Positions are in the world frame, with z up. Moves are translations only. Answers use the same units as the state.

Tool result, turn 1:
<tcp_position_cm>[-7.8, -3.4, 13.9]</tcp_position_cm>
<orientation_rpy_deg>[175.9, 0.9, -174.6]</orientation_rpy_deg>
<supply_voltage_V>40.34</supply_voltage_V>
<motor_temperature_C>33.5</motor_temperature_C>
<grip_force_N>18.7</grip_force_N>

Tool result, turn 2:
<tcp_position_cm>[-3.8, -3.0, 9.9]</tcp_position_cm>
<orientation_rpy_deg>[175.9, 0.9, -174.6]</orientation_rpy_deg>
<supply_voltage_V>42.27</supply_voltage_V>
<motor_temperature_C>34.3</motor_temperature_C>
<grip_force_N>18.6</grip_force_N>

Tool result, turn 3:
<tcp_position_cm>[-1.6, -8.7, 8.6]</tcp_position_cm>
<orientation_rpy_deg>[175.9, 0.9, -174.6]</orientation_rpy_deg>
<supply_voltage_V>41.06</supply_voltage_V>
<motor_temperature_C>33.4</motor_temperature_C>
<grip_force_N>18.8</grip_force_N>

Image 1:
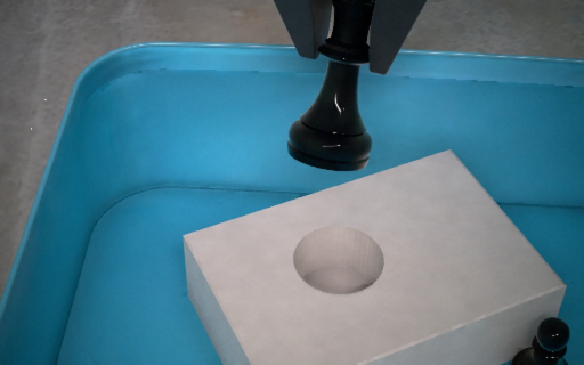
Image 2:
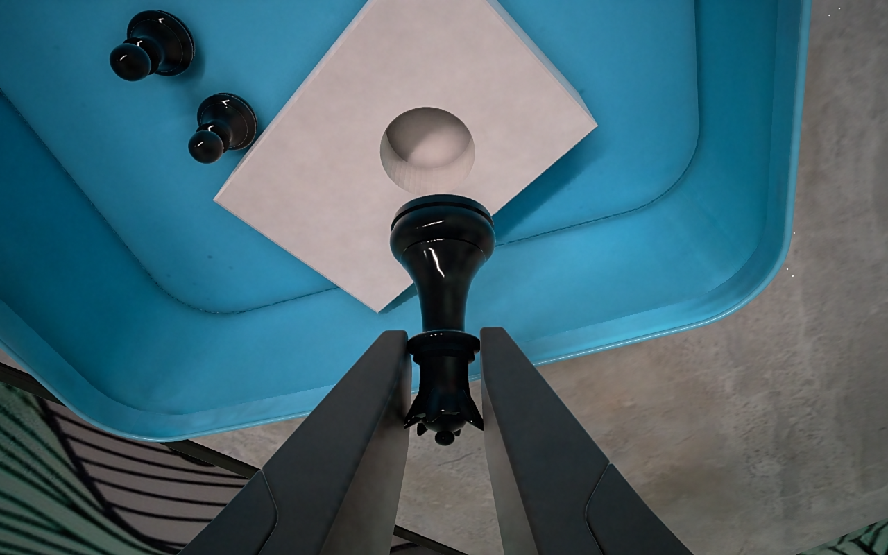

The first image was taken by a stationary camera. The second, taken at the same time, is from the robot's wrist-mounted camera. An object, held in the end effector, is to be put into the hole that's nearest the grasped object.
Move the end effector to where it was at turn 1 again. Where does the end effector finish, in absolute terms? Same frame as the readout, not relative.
[-7.8, -3.4, 13.9]

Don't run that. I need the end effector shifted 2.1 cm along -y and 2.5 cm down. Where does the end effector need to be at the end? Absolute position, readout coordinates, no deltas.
[-1.6, -10.8, 6.1]
